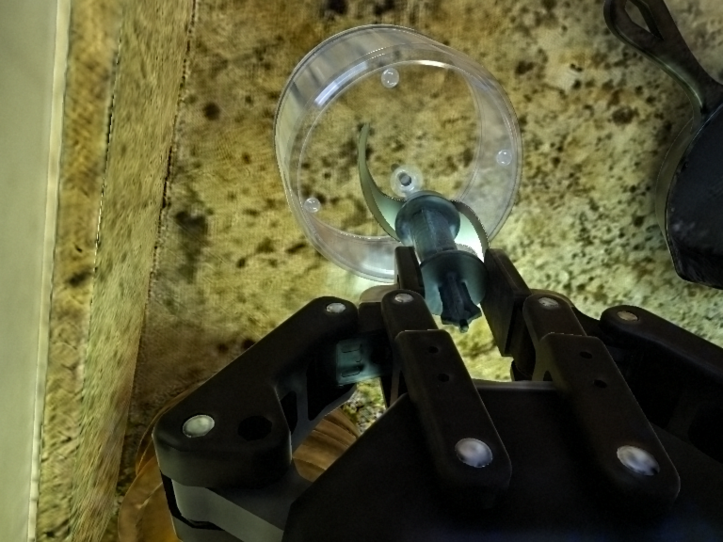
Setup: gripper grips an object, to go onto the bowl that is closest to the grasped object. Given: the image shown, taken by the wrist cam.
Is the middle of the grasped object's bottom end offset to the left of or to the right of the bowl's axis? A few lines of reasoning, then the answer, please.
Leading end at [424, 215], bowl at [410, 181]
Gap along the axis ≈ 6.1 mm
Pushed straight on, it lands at [421, 211]
Its miss has a component of 12.8 px to the right
Scale that way ≈ 2.15 px/mm
Offset = 12.8 / 2.15 = 6.0 mm
Final answer: Right
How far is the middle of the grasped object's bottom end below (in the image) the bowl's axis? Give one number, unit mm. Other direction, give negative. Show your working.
Leading end at [424, 215], bowl at [410, 181]
Gap along the axis ≈ 6.1 mm
Pushed straight on, it lands at [421, 211]
Its miss has a component of 30.7 px toward the bottom of the picture
Scale that way ≈ 2.11 px/mm
Offset = 30.7 / 2.11 = 14.5 mm
Final answer: 14.5
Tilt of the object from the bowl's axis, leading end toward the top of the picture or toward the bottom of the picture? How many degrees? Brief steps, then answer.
Leading end at [424, 215]
50 mm back along its center line: [444, 276]
If it were straight, that would be at [453, 260]
The difference has a component of 15.8 px toward the bottom of the picture
At about 2.51 px/mm, that's 15.8 / 2.51 = 6.3 mm
Its tail end leans asin(6.3 / 50) = 7° that way, so its leading end points toward the top of the picture
Final answer: 7 deg up
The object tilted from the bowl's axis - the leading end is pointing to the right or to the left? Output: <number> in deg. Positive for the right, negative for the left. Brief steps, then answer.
Leading end at [424, 215]
50 mm back along its center line: [444, 276]
If it were straight, that would be at [453, 260]
The difference has a component of 7.6 px to the left
At about 2.72 px/mm, that's 7.6 / 2.72 = 2.8 mm
Its tail end leans asin(2.8 / 50) = 3° that way, so its leading end points to the right
Final answer: 3
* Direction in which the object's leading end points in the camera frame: [-0.03, -0.54, 0.84]
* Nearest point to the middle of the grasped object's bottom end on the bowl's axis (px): [413, 184]
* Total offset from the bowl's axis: 15.7 mm
